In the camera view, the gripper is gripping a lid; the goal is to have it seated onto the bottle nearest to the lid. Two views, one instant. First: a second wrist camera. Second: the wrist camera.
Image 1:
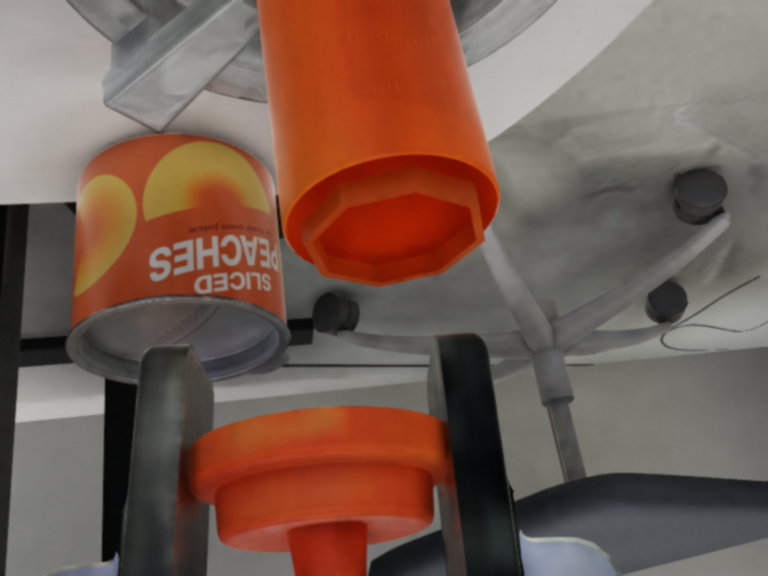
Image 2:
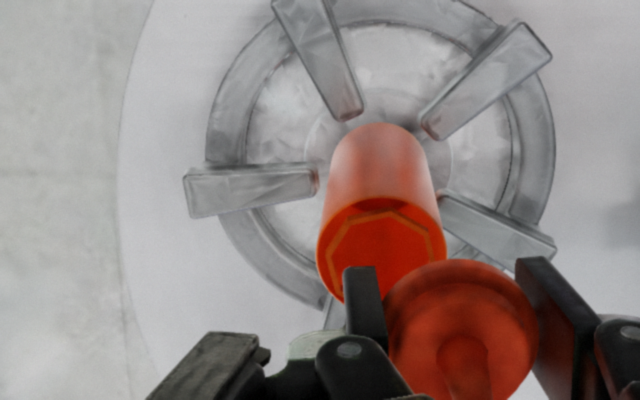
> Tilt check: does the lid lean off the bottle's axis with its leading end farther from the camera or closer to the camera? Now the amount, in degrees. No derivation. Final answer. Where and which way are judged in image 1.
3° closer
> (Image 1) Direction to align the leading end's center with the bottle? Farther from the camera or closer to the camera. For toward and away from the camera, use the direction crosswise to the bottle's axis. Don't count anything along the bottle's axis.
farther
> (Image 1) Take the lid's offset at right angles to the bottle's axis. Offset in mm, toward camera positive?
3.1 mm
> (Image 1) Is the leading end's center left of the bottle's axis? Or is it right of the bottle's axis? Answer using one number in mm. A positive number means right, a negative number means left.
-14.7
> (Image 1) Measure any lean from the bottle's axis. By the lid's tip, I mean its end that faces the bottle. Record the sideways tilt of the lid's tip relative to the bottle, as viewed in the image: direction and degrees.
Right, 3°
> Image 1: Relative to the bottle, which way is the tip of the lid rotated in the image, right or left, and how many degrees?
Right, 3 degrees
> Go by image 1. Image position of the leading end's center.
(322, 443)
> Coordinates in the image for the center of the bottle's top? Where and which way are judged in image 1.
(396, 241)
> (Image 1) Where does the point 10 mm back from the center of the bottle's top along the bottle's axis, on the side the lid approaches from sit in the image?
(405, 297)
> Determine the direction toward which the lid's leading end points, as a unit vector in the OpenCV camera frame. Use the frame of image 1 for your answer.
[-0.08, -0.90, 0.42]
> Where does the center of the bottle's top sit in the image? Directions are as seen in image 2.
(381, 264)
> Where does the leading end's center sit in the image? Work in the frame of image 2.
(453, 331)
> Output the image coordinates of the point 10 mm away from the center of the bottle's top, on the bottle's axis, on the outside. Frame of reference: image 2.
(382, 280)
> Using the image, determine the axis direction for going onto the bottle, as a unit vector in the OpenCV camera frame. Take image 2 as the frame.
[0.05, -0.33, 0.94]
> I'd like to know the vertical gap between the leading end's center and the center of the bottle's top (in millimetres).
31.7
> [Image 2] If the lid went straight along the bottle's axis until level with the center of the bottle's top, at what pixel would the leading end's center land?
(438, 271)
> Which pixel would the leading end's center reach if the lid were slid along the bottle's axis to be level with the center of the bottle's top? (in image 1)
(301, 244)
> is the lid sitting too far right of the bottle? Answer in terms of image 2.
yes
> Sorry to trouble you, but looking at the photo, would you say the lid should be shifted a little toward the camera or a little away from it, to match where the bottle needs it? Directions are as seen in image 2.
toward
